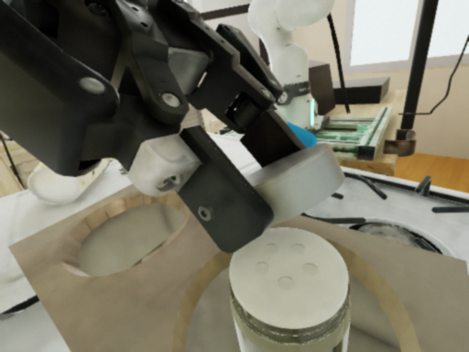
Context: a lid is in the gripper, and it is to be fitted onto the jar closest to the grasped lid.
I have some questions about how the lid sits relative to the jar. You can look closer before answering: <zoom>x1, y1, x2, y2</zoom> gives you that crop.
<zoom>170, 92, 430, 352</zoom>
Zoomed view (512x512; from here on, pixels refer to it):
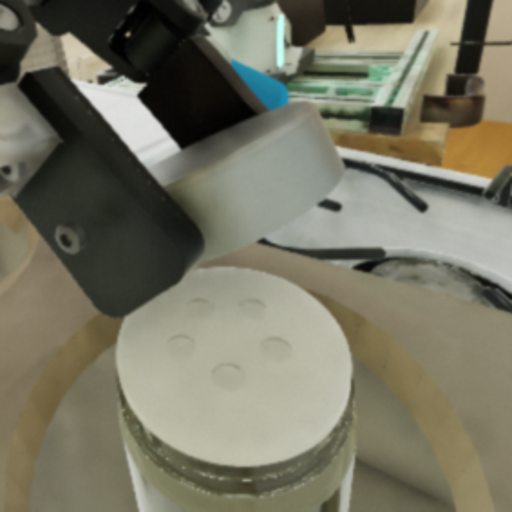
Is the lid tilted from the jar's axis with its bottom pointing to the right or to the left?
Right
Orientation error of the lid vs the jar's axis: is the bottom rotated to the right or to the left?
Right
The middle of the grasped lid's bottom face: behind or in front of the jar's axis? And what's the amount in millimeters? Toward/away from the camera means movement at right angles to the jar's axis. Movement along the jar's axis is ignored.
Behind, 17 mm
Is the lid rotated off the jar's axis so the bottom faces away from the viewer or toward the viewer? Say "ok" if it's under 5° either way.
Toward
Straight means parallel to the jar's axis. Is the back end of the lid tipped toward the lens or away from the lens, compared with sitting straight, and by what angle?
Away from the lens, 16.8°
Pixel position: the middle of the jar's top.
(226, 335)
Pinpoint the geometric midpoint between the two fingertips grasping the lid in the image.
(229, 229)
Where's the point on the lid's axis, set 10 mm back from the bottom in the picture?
(205, 167)
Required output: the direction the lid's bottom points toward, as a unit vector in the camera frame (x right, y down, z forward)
[0.45, 0.89, 0.06]
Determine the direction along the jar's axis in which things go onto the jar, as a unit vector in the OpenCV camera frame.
[0.14, 0.89, 0.43]
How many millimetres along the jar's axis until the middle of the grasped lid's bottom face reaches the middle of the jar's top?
15 mm
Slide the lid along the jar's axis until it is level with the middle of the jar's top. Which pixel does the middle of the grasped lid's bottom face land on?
(231, 272)
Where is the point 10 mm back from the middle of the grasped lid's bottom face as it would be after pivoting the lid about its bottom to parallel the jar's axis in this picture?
(225, 166)
